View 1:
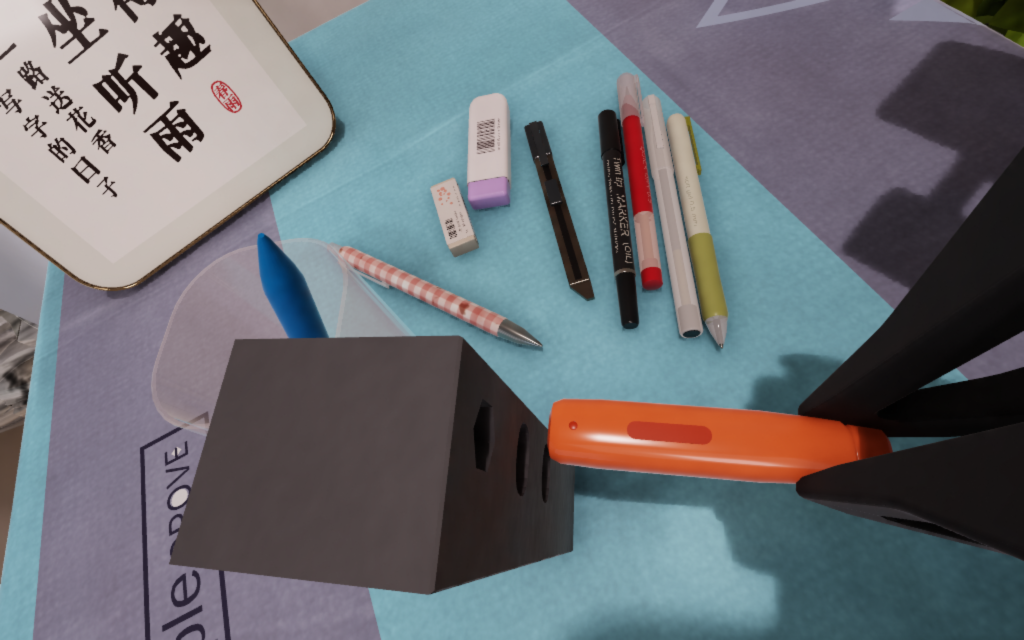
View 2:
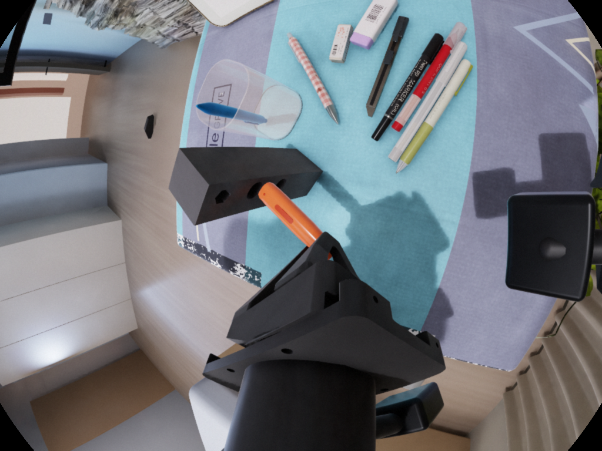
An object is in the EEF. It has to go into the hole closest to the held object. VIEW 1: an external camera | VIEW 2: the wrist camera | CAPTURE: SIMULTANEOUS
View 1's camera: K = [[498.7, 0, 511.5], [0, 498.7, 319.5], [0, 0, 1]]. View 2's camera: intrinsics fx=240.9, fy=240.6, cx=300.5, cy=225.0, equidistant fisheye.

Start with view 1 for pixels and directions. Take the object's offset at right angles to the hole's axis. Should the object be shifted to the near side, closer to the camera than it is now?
Yes
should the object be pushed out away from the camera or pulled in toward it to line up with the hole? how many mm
pulled in toward the camera, 1.7 mm
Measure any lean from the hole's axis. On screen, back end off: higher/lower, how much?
Lower, 3°
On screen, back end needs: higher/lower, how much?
Higher, 3°
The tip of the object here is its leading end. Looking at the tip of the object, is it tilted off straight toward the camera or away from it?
Toward
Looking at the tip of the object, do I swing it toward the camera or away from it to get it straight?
Away
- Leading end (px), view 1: (549, 429)
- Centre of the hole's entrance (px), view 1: (523, 458)
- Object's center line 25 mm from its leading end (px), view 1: (656, 438)
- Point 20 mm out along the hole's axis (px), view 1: (608, 462)
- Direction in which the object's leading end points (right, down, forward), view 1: [-0.98, -0.03, 0.20]
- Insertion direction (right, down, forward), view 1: [-0.97, 0.02, 0.24]
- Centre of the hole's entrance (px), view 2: (254, 190)
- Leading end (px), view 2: (263, 188)
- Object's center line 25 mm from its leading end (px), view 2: (286, 210)
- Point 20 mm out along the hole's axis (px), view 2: (271, 207)
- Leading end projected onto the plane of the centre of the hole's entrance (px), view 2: (259, 183)
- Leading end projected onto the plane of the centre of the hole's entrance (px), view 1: (525, 429)
